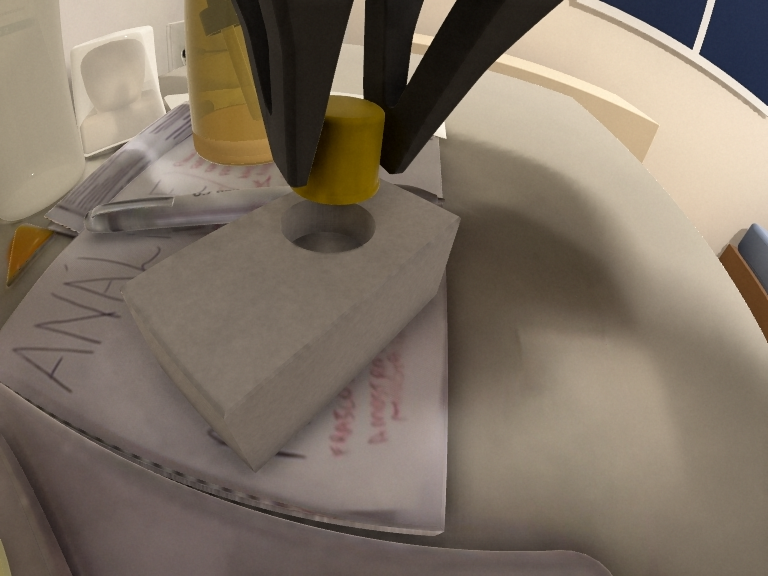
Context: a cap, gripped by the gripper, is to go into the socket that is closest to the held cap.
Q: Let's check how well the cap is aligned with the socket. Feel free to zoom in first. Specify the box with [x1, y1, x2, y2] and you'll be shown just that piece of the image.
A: [160, 30, 430, 300]
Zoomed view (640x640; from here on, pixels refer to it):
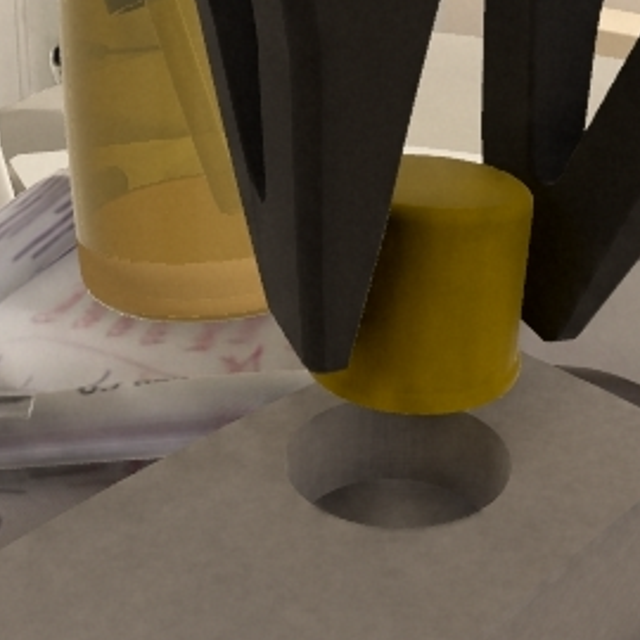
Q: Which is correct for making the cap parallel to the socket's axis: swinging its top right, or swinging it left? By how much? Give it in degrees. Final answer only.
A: left, 1°
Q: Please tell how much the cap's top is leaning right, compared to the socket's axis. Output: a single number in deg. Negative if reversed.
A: +1
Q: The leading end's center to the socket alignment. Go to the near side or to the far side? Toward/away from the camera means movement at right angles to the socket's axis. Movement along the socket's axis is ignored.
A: near side
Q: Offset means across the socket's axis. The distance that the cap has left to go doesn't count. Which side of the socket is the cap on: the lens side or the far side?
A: the far side
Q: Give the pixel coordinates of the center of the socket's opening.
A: (398,455)
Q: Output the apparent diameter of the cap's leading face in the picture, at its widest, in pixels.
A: 214 px
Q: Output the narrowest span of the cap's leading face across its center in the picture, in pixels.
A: 103 px
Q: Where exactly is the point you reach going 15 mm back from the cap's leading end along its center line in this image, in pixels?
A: (426,219)
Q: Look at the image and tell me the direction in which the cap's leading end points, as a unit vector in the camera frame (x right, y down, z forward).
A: [-0.15, 0.70, 0.70]
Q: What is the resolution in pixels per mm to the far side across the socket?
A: 5.6
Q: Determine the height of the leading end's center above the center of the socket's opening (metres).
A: 0.0083 m
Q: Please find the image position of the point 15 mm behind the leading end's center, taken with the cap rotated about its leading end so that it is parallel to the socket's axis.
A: (423,219)
